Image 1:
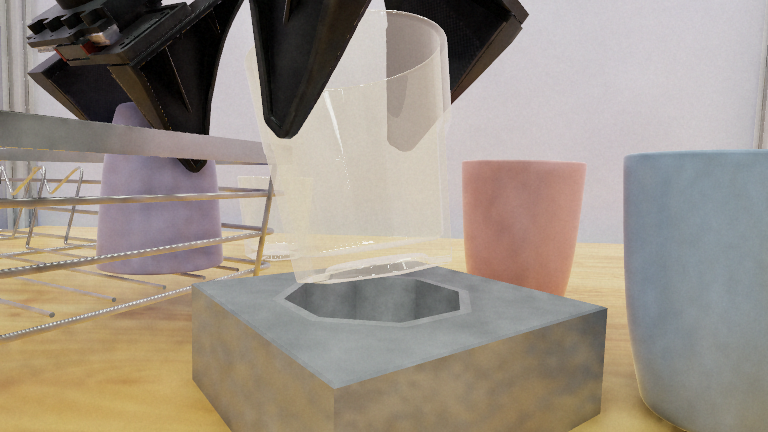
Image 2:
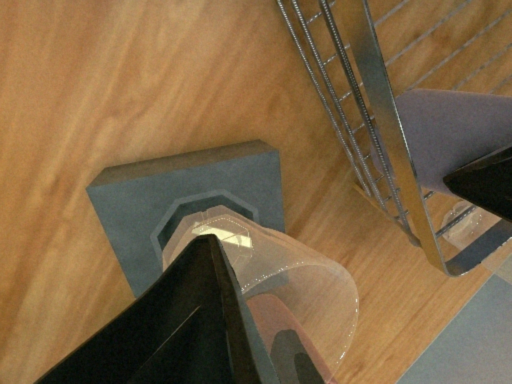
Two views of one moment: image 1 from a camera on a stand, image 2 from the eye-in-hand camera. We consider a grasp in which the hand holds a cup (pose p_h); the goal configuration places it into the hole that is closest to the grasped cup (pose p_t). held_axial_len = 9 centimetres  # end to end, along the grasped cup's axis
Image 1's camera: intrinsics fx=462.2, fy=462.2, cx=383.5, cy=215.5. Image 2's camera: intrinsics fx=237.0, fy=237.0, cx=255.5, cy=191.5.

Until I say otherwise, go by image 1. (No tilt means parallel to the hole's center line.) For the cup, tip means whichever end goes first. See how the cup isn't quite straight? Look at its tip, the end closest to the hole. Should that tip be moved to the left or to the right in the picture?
Left
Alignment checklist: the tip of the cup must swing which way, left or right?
left
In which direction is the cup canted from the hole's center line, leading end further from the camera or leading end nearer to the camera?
Nearer
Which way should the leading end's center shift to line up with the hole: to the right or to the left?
Left
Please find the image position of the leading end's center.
[377, 269]
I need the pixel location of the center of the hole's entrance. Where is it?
[375, 294]
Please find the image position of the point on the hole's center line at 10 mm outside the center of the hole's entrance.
[376, 271]
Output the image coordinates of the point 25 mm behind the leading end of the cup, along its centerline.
[369, 210]
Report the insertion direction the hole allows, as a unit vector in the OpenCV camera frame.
[-0.03, 1.00, 0.08]
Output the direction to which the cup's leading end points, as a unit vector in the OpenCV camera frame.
[0.14, 0.99, -0.02]
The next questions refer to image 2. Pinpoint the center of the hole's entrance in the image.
[210, 240]
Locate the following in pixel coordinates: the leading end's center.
[212, 249]
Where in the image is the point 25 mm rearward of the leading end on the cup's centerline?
[224, 268]
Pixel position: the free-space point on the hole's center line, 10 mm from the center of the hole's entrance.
[212, 248]
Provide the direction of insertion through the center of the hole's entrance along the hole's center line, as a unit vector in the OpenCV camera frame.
[-0.30, -0.37, 0.88]
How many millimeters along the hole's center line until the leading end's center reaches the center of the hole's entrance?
10.8 mm
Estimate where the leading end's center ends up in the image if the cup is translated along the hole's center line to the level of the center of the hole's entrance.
[210, 241]
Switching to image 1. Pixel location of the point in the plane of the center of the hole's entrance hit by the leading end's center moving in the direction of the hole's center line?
[376, 294]
